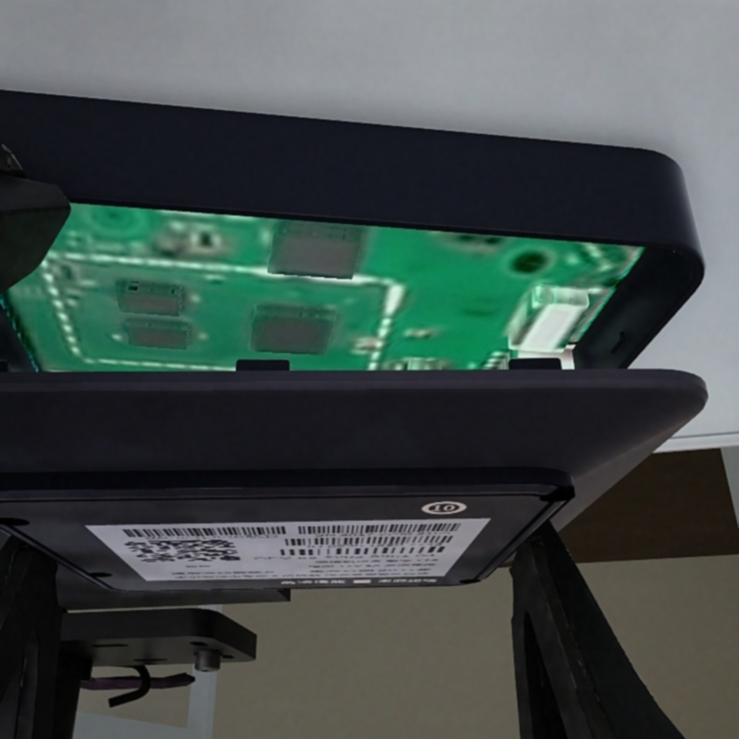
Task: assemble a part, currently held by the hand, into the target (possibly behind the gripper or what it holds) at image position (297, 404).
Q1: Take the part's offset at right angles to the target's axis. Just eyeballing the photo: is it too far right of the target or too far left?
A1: It's too far left.
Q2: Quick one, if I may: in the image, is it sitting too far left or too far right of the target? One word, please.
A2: left
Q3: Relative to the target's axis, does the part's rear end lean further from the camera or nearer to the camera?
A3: Further
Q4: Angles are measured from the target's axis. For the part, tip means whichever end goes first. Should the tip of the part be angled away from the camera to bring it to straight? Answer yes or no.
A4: yes
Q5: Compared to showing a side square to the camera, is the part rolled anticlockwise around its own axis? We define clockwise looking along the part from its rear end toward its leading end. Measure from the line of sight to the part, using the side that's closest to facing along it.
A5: Yes
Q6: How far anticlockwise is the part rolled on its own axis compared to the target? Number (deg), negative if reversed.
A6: +5
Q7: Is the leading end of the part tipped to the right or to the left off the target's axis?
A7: Left
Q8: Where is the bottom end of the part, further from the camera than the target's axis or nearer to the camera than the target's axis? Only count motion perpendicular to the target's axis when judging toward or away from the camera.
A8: Nearer
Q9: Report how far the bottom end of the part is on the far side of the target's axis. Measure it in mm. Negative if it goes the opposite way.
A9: -1.4
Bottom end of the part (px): (287, 481)
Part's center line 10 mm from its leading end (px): (286, 539)
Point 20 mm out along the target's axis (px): (293, 508)
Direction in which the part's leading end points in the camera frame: [-0.02, -0.91, 0.40]
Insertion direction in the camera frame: [-0.01, -0.88, 0.47]
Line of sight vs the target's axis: 65 deg
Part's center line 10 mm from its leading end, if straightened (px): (284, 538)
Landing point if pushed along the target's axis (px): (290, 400)
